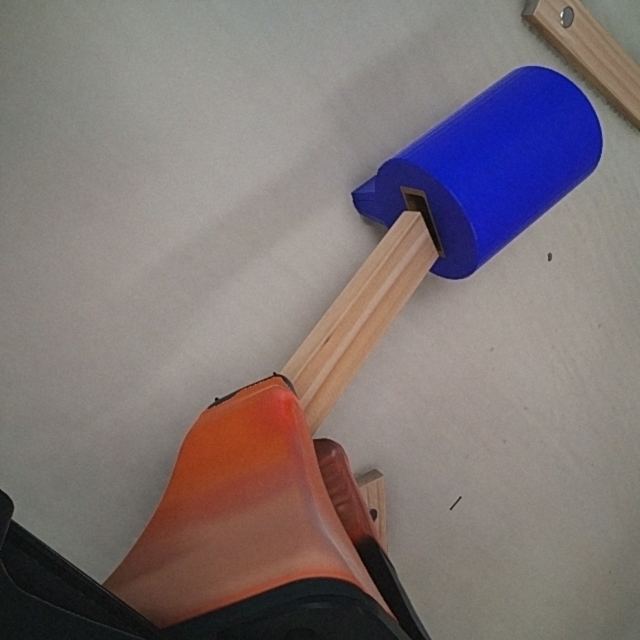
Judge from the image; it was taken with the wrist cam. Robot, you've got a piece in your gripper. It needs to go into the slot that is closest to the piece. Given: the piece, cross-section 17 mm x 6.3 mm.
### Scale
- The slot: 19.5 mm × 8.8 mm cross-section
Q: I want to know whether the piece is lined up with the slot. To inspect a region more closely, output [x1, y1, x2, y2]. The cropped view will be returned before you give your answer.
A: [160, 120, 480, 440]
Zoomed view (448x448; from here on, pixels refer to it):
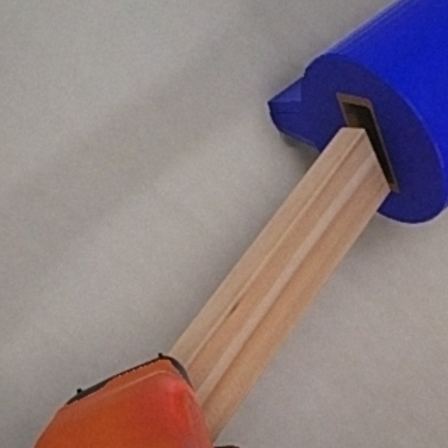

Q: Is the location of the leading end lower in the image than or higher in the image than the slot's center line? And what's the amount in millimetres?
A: lower, 2.4 mm

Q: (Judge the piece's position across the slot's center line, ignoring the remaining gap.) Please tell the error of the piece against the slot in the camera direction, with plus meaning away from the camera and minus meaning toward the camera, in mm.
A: -2.2 mm

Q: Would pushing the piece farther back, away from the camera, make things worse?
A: No

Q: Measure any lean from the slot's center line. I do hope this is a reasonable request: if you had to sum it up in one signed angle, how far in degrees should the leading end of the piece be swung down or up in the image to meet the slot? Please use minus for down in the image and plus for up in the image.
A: -13°

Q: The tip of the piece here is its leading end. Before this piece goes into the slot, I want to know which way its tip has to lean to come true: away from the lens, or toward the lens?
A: Toward the lens

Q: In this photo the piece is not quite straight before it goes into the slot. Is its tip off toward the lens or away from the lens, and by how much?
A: Away from the lens, 8°

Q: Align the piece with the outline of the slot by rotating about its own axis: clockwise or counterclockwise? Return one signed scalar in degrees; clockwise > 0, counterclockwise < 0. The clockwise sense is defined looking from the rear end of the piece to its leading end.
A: -1

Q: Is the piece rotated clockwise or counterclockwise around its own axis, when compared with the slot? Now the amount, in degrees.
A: clockwise, 1°

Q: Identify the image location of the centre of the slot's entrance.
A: (368, 143)

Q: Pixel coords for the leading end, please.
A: (366, 158)

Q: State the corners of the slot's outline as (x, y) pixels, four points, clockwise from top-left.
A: (341, 101), (369, 107), (395, 184), (367, 176)

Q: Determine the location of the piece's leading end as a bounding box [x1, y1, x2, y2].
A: [340, 126, 392, 190]

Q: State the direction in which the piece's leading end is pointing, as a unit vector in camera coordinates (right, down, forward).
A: [0.55, -0.72, 0.43]

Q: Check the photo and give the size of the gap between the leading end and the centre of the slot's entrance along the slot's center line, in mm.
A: 3.8 mm

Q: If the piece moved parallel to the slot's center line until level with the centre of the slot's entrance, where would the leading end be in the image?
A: (379, 149)

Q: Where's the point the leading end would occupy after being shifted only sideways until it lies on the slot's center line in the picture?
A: (355, 153)
